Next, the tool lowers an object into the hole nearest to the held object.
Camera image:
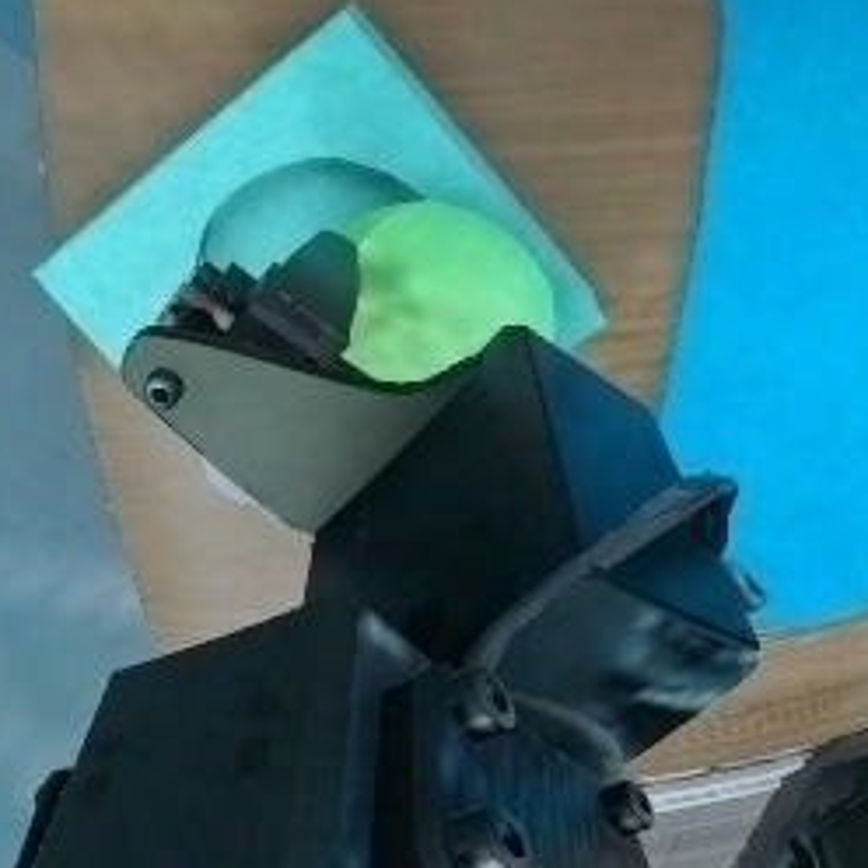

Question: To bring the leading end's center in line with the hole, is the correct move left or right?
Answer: left
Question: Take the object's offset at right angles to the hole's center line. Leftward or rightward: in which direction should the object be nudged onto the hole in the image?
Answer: Leftward
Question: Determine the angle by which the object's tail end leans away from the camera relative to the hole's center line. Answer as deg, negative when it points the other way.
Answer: -1
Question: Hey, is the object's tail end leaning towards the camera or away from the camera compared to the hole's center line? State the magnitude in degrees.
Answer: 1 deg towards
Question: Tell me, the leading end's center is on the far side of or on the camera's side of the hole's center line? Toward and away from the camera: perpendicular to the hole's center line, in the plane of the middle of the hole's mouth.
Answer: far side
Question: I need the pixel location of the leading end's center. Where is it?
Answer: (416,328)
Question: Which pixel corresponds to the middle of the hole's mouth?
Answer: (327,295)
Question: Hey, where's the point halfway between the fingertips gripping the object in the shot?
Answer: (423,352)
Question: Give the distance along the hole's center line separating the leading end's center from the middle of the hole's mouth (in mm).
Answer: 3
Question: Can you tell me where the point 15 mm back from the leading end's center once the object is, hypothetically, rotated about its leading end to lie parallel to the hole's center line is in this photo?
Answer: (415,359)
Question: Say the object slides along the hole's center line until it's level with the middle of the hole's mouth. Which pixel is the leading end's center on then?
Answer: (416,323)
